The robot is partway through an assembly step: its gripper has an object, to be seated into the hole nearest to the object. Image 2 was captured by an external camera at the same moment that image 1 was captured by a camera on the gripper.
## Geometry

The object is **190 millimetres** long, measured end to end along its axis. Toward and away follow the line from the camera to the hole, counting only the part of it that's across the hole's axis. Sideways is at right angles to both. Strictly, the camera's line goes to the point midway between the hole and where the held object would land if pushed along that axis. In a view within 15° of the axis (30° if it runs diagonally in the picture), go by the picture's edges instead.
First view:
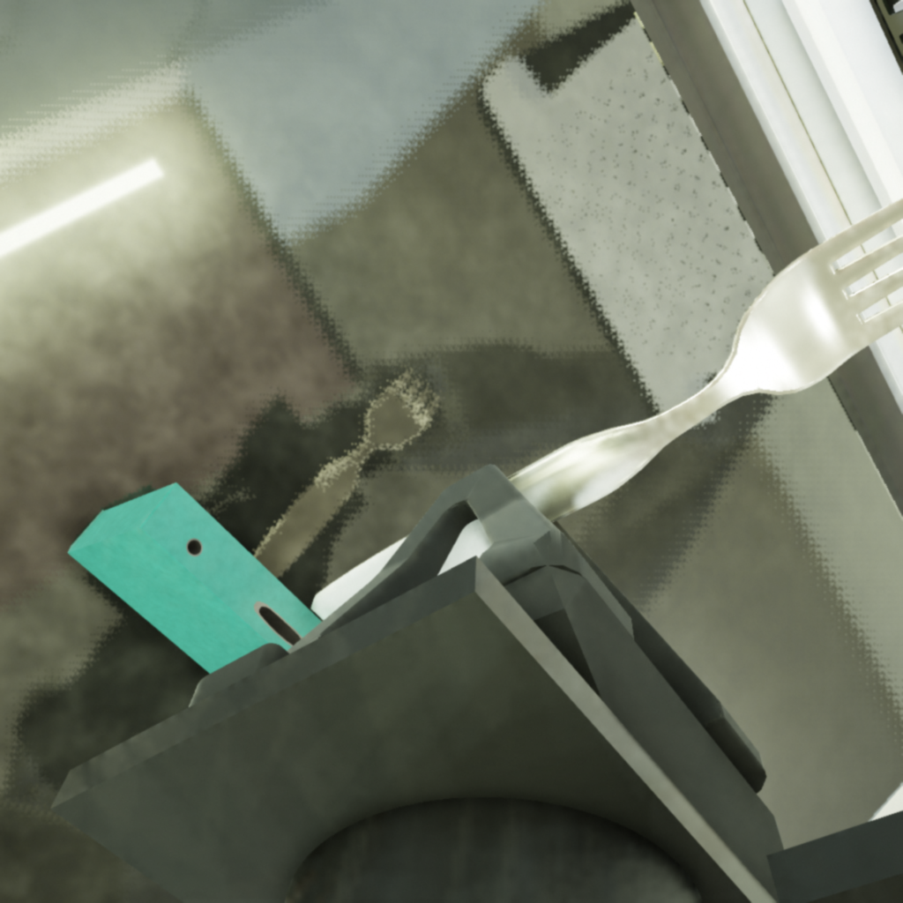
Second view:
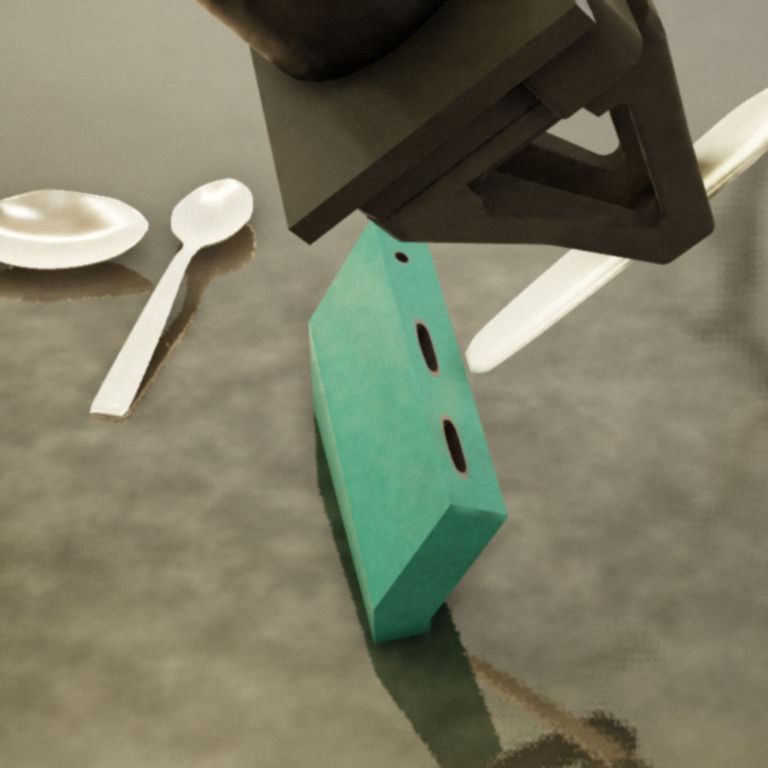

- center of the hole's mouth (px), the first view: (281, 627)
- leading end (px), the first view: (318, 615)
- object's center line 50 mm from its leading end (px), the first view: (472, 529)
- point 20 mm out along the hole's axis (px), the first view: (332, 619)
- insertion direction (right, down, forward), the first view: [-0.73, 0.23, 0.64]
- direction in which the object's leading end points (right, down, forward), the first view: [-0.79, 0.48, 0.38]
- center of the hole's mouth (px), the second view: (426, 347)
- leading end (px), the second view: (468, 363)
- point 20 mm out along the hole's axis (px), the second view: (466, 287)
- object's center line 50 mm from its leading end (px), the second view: (634, 231)
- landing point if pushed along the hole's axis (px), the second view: (462, 372)
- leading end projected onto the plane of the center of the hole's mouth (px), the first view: (311, 616)

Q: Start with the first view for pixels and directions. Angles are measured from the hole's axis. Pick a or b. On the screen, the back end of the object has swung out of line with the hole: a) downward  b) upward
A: b

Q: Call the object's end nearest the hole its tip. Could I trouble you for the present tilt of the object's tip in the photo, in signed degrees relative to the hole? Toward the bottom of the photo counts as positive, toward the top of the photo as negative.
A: +16°

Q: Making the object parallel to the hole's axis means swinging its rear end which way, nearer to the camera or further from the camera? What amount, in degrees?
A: nearer, 14°

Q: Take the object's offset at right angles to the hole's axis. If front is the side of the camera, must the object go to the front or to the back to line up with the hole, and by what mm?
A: To the front, 10.0 mm.

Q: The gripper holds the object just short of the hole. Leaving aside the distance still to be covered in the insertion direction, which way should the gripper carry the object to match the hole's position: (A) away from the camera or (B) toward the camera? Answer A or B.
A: B
